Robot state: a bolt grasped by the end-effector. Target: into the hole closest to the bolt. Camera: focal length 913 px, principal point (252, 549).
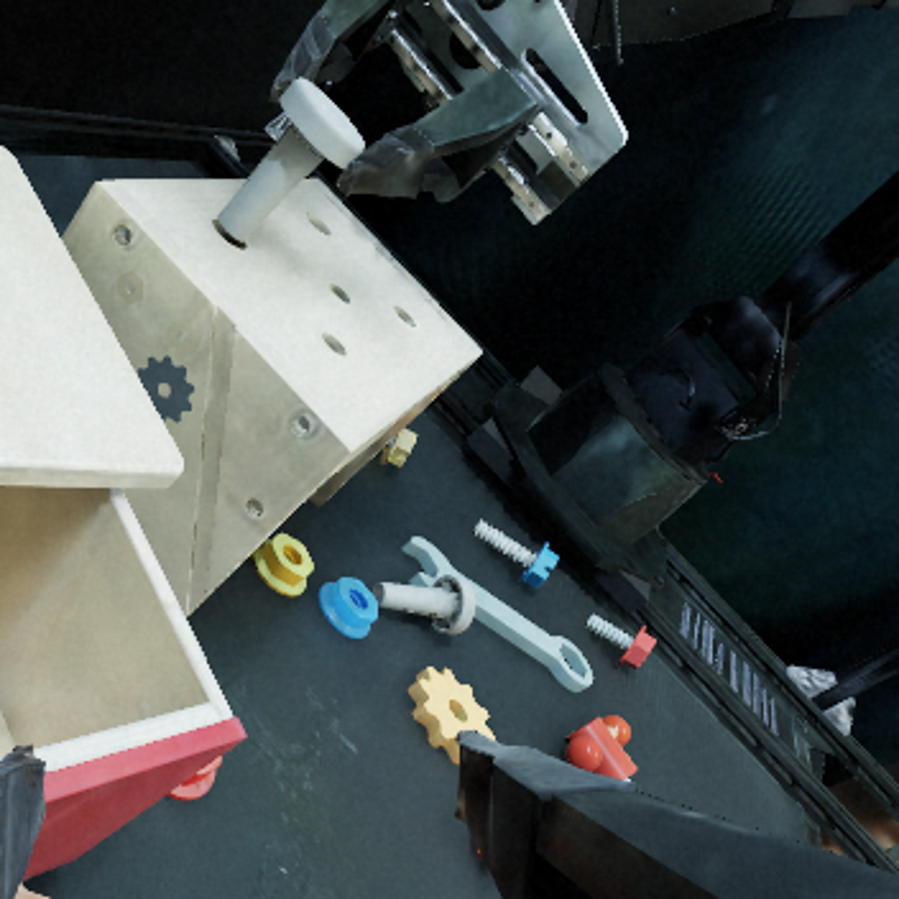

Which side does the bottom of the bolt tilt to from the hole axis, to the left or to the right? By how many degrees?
Left, 4°
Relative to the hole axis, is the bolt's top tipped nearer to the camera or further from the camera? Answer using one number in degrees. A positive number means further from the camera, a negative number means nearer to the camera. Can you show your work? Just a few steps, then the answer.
If it were straight, the bolt would be seen about 71° from end-on
It's seen about 73° from end-on
Its top leans 73 - 71 = 2° further from the camera, so its bottom points nearer to the camera
Answer: 2
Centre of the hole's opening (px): (229, 234)
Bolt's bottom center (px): (230, 228)
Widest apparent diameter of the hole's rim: 44 px
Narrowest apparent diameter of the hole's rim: 15 px
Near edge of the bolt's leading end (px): (227, 233)
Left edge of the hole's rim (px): (213, 219)
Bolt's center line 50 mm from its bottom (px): (321, 124)
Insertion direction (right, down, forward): [-0.60, 0.59, 0.54]
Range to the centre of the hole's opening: 37.4 cm
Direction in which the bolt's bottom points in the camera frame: [-0.66, 0.57, 0.49]
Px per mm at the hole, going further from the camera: 0.9
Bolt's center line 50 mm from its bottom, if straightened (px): (314, 118)
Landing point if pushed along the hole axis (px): (226, 234)
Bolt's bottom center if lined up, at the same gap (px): (233, 228)
